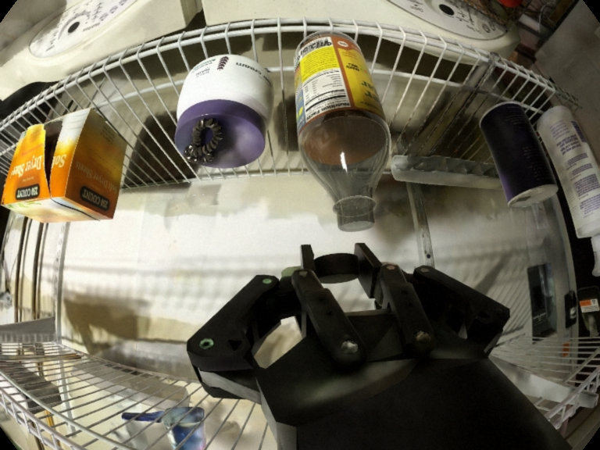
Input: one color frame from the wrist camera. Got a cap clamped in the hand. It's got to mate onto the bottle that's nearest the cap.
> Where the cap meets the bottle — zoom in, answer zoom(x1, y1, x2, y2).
zoom(290, 190, 410, 310)
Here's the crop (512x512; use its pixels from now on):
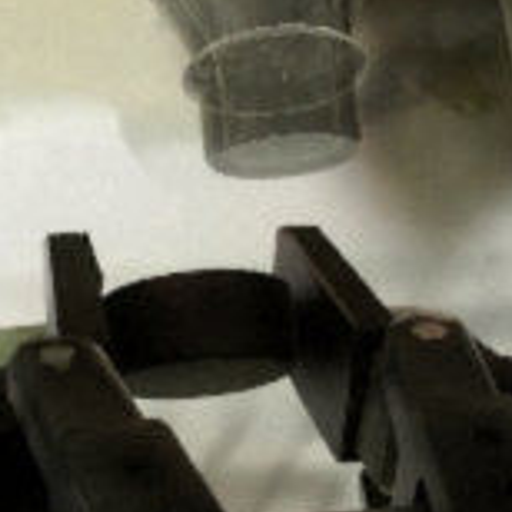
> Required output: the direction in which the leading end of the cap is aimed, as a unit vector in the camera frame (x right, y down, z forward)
[-0.05, -0.90, 0.43]
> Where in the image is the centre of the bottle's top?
(284, 158)
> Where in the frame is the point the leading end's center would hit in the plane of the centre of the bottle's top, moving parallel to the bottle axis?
(185, 180)
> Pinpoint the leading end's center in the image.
(193, 299)
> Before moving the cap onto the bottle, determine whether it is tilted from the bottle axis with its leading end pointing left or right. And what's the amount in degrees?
2° left
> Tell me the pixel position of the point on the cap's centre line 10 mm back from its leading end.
(199, 362)
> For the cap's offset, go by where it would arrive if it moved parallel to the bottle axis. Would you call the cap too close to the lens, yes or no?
No
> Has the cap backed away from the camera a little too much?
Yes
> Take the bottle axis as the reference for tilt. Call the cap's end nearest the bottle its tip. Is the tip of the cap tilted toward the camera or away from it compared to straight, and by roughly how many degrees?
Away from the camera, 7°
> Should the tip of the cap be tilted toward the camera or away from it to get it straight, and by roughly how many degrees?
Toward the camera, 7°
